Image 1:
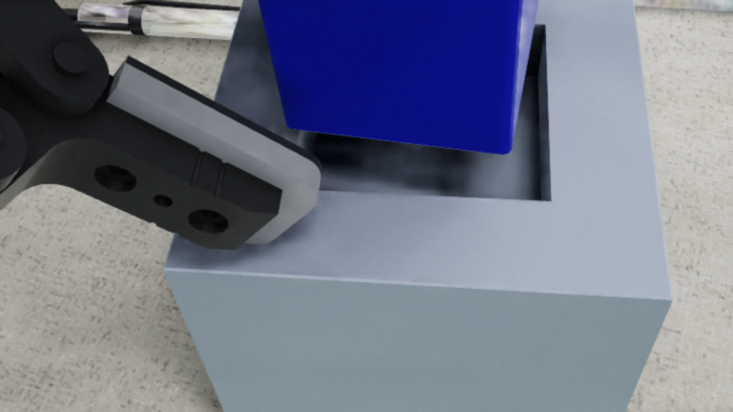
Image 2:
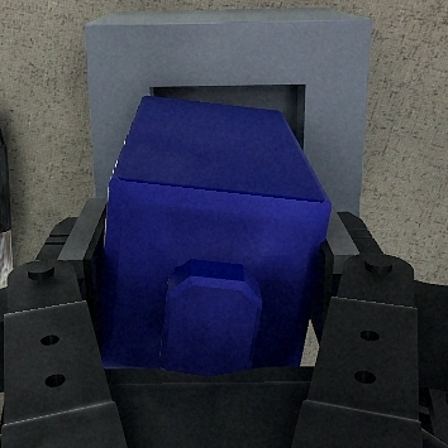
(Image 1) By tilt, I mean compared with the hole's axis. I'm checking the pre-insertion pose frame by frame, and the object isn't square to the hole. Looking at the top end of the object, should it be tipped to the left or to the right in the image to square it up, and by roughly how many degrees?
To the right, about 2°

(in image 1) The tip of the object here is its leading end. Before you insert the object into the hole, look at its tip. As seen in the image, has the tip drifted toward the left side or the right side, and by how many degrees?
The right side, 2 degrees

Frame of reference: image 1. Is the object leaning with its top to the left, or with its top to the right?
Top to the left

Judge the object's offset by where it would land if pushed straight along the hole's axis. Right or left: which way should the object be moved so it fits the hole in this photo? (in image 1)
right

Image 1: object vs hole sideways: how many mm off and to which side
2 mm, left

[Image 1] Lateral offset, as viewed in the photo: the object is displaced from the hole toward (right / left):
Left

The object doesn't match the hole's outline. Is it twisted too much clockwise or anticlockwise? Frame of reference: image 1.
clockwise

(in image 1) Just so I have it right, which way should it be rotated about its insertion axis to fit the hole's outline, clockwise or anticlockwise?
Anticlockwise

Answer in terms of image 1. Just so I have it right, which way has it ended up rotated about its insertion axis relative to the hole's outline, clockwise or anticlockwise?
Clockwise

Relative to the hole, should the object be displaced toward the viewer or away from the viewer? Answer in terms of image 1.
Toward the viewer

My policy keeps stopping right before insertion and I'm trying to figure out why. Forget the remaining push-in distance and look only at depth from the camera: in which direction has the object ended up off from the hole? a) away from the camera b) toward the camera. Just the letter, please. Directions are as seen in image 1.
a

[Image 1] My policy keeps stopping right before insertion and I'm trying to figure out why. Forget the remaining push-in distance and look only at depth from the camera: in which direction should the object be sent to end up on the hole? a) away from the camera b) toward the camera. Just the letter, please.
b
